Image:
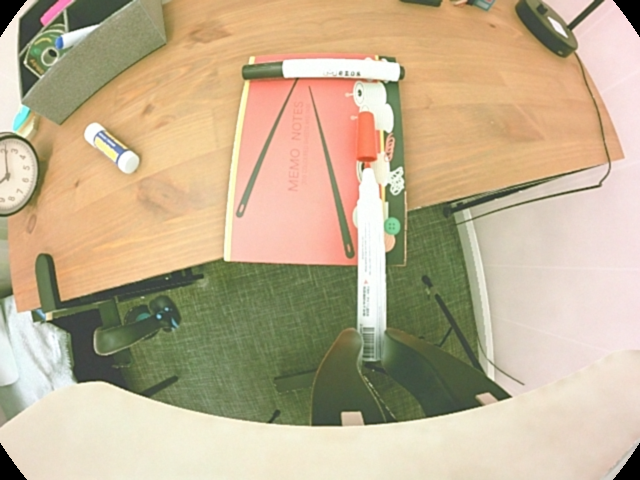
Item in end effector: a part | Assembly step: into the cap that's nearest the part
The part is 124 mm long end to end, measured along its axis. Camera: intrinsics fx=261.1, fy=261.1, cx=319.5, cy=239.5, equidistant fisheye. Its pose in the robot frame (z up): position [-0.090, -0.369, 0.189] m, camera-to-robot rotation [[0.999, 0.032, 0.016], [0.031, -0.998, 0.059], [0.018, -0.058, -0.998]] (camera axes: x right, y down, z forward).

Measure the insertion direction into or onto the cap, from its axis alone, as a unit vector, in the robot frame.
[0.00, 1.00, 0.04]
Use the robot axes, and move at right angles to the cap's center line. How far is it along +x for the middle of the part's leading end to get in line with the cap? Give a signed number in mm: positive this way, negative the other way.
-0.1
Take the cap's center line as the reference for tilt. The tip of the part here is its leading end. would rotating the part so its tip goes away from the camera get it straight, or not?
no
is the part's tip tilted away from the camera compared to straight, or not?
yes
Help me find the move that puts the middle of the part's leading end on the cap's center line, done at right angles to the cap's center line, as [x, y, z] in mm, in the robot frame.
[-0.1, 0.1, -2.0]
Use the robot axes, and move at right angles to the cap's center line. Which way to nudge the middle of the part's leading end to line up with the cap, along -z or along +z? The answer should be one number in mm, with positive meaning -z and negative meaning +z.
2.0
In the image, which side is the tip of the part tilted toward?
Left
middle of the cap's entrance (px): (366, 159)
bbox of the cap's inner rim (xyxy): [357, 156, 375, 161]
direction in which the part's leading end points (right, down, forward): [0.03, -0.96, 0.29]
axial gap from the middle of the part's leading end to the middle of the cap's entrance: 4.0 mm
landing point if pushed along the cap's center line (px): (367, 158)
